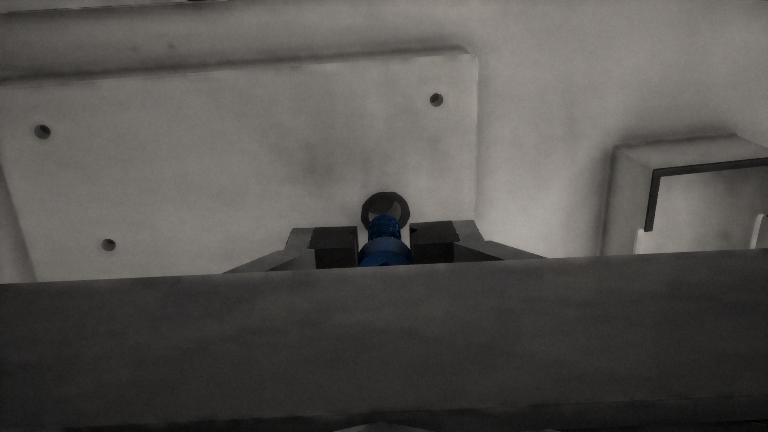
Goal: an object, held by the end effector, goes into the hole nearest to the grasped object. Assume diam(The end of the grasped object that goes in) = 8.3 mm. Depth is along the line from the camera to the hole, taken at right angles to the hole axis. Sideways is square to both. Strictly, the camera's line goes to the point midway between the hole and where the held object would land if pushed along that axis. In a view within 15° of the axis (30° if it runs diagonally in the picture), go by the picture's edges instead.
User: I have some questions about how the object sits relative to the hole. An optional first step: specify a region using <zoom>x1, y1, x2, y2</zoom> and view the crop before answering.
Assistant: <zoom>320, 160, 450, 290</zoom>
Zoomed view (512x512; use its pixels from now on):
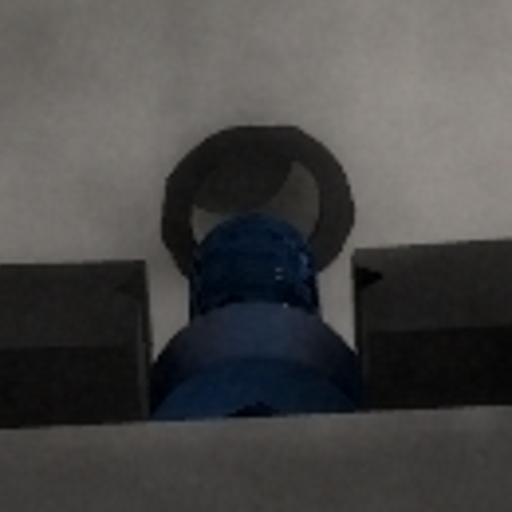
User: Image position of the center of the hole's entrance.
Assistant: [257, 213]
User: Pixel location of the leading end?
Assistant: [253, 270]
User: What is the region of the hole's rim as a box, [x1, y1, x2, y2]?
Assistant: [191, 151, 323, 274]
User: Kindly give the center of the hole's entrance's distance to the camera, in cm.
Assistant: 16.1 cm
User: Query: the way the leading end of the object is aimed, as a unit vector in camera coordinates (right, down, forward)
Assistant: [0.00, -0.34, 0.94]
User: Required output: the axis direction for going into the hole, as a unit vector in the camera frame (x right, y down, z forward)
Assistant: [-0.17, -0.40, 0.90]
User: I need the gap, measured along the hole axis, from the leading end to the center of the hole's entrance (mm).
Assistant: 4 mm
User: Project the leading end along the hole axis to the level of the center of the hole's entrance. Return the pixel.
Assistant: [243, 248]
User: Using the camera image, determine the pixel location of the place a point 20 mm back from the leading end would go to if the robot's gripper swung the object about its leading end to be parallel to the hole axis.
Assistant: [314, 414]
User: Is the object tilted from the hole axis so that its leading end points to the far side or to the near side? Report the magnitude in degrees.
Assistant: Far side, 7 degrees
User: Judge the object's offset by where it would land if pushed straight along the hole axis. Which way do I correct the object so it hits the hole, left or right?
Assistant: right
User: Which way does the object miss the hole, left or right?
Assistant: left
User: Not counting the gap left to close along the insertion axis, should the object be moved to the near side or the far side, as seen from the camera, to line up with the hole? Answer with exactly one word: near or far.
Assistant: near
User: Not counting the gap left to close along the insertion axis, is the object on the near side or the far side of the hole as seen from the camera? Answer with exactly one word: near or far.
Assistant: far
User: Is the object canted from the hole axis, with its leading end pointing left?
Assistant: No
